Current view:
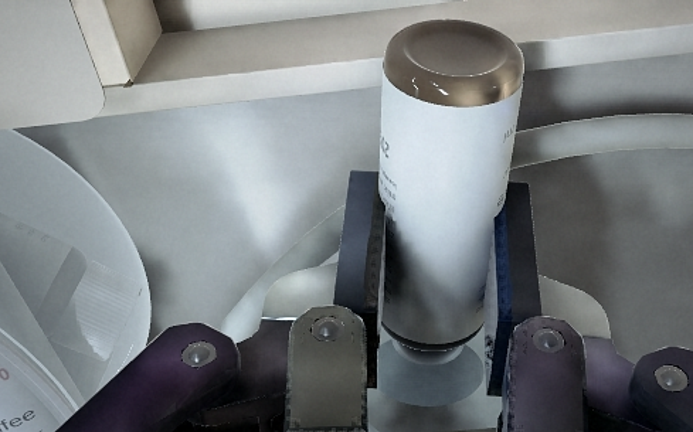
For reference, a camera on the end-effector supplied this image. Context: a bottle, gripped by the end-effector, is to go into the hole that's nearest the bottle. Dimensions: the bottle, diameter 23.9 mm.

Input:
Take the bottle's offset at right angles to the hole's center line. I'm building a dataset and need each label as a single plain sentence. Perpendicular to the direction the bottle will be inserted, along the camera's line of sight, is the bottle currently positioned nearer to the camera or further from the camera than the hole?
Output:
It is positioned further from the camera.
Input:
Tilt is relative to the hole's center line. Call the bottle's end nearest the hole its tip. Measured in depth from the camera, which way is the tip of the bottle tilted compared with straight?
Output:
Away from the camera
